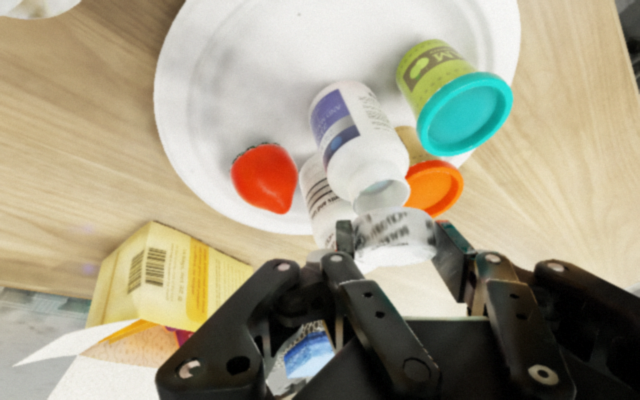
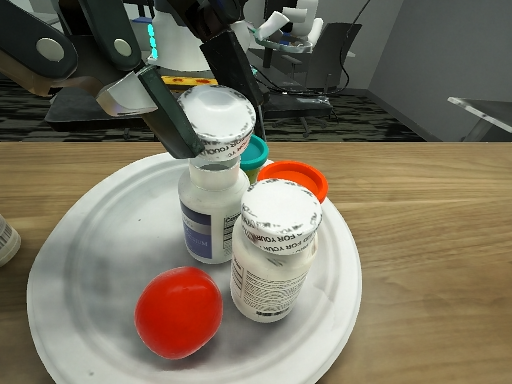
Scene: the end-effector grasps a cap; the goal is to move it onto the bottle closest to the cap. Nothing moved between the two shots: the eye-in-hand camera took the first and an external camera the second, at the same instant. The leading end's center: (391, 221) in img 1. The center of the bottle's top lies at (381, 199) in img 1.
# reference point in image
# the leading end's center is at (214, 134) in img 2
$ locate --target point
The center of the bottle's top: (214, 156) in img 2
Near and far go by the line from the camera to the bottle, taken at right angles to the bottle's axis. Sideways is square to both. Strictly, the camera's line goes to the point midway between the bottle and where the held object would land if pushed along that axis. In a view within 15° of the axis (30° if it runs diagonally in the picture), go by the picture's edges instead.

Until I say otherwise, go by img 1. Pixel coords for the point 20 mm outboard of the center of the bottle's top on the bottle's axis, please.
(395, 230)
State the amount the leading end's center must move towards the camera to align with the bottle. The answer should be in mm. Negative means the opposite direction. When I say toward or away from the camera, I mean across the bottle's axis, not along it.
0
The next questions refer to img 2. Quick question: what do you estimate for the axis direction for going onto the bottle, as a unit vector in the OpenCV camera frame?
[-0.11, 0.74, 0.66]
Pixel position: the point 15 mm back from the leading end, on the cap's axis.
(216, 113)
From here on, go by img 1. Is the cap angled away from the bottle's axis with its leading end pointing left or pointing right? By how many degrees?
Right, 17°
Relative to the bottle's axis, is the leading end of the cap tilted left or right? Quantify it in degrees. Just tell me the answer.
Right, 17°
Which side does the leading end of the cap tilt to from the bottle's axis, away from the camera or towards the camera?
Towards
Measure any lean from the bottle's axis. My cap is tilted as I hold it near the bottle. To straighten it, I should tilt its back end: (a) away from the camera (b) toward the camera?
b
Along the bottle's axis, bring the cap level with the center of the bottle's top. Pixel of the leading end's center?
(381, 199)
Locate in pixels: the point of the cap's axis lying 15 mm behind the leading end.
(393, 251)
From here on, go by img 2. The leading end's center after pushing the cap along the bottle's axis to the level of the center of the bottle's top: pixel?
(214, 156)
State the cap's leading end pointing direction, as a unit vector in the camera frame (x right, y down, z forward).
[-0.21, 0.46, 0.86]
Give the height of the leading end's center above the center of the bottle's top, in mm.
14 mm
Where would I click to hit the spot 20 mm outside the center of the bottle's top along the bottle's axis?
(214, 124)
